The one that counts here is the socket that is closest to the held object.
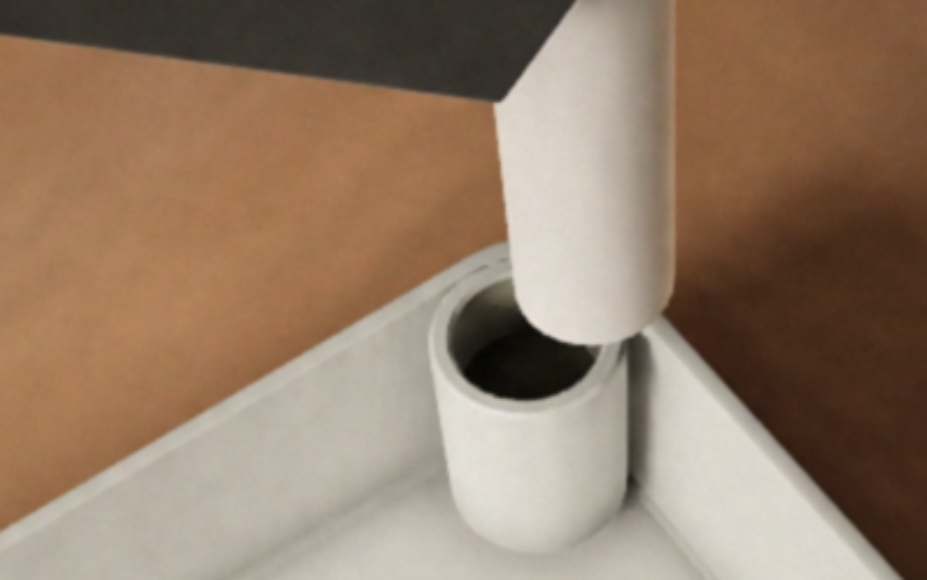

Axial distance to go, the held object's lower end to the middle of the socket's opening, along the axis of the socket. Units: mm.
8.8 mm
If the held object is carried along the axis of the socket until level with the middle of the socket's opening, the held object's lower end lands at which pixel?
(595, 343)
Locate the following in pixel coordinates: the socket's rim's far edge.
(523, 272)
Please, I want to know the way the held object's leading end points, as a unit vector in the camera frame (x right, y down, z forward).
[0.25, 0.49, 0.83]
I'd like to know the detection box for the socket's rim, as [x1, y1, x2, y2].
[451, 273, 602, 397]
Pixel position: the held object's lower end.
(593, 282)
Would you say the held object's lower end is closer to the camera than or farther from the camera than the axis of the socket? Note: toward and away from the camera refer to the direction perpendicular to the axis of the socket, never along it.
closer
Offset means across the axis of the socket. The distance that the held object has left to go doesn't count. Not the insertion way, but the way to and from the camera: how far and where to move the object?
1.4 mm farther from the camera
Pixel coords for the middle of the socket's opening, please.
(526, 334)
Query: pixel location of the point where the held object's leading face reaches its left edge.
(514, 289)
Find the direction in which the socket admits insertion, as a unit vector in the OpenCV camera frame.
[0.24, 0.48, 0.84]
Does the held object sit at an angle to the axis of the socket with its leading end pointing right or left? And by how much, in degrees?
1° right
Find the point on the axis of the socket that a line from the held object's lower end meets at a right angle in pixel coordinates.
(521, 274)
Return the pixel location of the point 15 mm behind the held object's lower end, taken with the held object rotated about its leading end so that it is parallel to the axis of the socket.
(589, 166)
